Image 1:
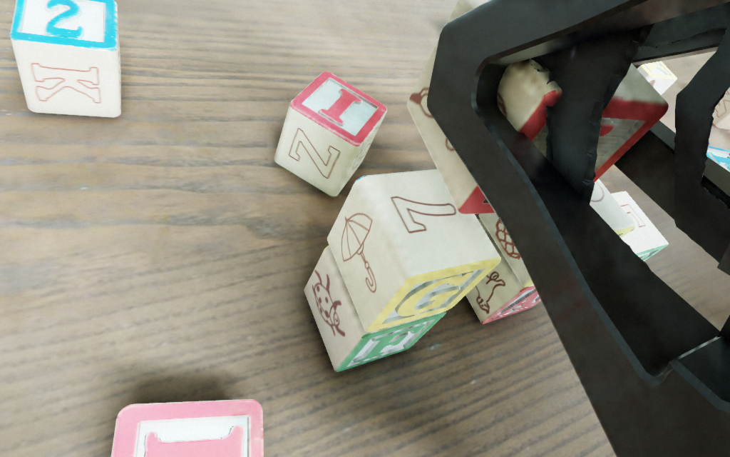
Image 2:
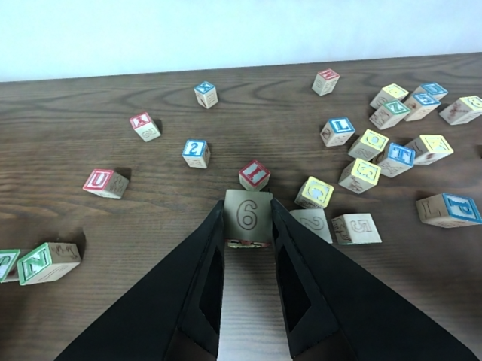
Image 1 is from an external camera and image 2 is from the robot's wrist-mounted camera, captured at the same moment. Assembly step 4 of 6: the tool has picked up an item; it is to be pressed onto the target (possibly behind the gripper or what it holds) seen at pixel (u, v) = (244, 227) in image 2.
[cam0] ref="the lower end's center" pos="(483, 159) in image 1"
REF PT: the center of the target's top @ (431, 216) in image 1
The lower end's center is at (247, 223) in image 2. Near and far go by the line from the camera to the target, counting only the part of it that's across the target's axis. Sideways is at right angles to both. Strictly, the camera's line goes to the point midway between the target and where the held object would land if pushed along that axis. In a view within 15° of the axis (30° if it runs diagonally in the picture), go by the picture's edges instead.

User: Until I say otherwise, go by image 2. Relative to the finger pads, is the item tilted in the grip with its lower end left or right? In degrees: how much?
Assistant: 1° right

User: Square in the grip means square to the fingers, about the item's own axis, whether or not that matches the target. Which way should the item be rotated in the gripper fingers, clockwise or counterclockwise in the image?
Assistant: Counterclockwise

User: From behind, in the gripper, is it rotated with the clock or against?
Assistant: with

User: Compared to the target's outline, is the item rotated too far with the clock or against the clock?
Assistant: with

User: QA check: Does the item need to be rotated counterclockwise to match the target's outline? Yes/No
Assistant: Yes

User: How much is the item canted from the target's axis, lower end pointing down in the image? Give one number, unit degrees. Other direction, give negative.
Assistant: 1
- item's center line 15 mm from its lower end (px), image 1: (521, 106)
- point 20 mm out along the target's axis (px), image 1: (472, 162)
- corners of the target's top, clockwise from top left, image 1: (358, 174), (449, 166), (504, 258), (409, 279)
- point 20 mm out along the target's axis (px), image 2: (244, 223)
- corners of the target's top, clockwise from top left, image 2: (229, 210), (259, 210), (262, 245), (228, 246)
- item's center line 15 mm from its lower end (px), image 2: (247, 219)
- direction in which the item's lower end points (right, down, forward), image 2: [0.04, 0.46, 0.89]
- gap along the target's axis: 21 mm
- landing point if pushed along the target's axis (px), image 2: (247, 227)
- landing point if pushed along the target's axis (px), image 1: (439, 216)

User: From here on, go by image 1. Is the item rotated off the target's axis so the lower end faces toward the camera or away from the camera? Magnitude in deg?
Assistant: 1° toward
